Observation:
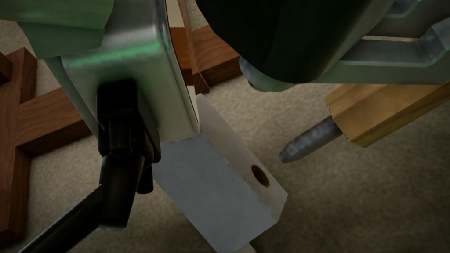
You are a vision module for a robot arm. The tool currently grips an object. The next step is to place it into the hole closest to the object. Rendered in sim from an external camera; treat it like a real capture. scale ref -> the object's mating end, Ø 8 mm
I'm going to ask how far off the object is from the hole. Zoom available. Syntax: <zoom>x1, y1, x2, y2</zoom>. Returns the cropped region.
<zoom>210, 100, 350, 240</zoom>
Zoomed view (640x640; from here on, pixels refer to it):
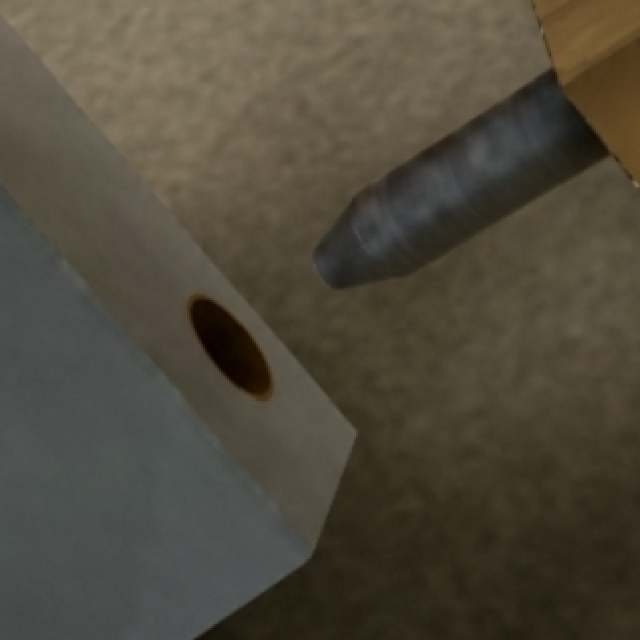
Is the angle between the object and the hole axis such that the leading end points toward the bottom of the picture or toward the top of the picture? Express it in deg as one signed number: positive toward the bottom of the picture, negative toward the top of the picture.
-4
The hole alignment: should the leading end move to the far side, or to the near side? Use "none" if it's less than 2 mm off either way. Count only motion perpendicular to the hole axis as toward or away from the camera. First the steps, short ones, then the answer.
Leading end at (327, 269), hole at (230, 346)
Gap along the axis ≈ 13.2 mm
Pushed straight in, it lands at (208, 359)
Its miss has a component of 25.3 px to the near side
Scale that way ≈ 4.44 px/mm
Offset = 25.3 / 4.44 = 5.7 mm
=> Far side
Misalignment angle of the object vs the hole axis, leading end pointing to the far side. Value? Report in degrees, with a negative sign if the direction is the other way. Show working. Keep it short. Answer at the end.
If it were straight, the object would be seen about 71° from end-on
It's seen about 60° from end-on
Its rear end leans 71 - 60 = 11° to the near side, so its leading end points to the far side
=> 11
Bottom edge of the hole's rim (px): (266, 393)
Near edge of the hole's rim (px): (213, 360)
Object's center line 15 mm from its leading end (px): (468, 181)
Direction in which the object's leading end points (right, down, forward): [-0.68, 0.49, 0.54]
